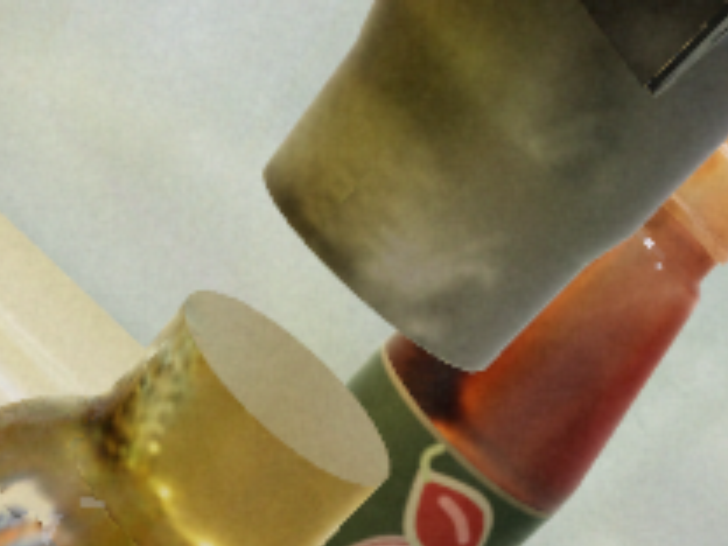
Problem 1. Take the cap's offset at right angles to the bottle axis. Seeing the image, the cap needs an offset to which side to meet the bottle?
The right
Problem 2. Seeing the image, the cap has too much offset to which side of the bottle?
The left
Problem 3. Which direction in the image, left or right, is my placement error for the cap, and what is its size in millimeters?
Left, 1.3 mm
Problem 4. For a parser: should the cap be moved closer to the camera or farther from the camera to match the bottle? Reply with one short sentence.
It should be moved closer to the camera.
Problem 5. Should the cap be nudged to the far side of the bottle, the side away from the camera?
No
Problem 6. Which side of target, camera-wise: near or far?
Far.
